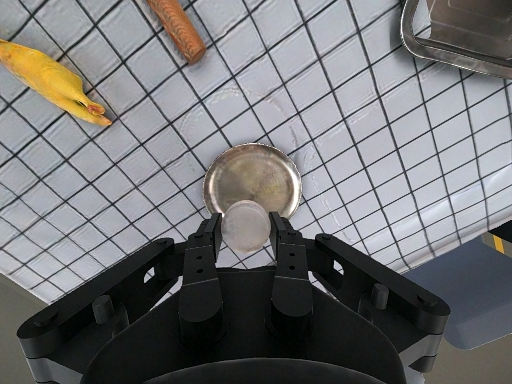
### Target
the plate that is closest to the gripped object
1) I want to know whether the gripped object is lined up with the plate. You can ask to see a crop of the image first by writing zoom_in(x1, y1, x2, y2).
zoom_in(110, 30, 360, 280)
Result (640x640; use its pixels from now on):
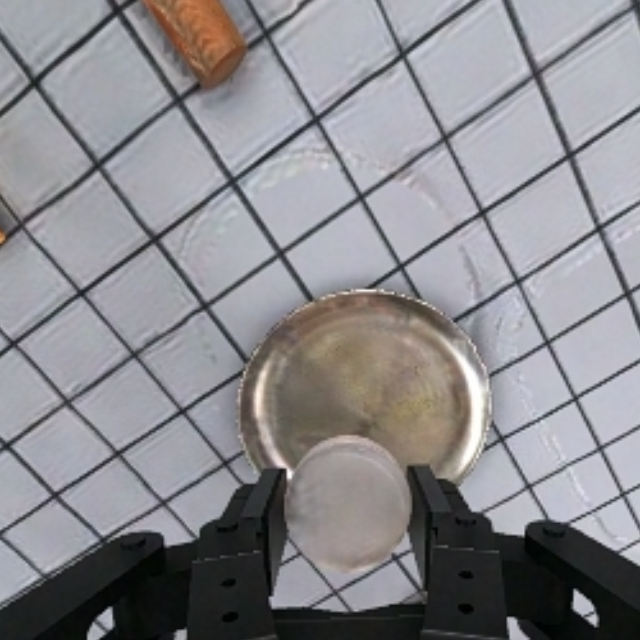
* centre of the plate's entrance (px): [367, 419]
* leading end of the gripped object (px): [348, 494]
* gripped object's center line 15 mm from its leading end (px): [348, 507]
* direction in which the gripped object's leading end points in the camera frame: [-0.05, -0.10, 0.99]
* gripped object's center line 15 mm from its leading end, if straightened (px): [347, 520]
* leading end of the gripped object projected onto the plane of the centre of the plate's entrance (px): [348, 390]
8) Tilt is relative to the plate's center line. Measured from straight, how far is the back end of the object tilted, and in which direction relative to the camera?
16°, toward the camera
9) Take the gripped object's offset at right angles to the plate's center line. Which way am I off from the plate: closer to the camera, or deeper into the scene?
Closer to the camera.
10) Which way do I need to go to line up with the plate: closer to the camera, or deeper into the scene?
Deeper into the scene.
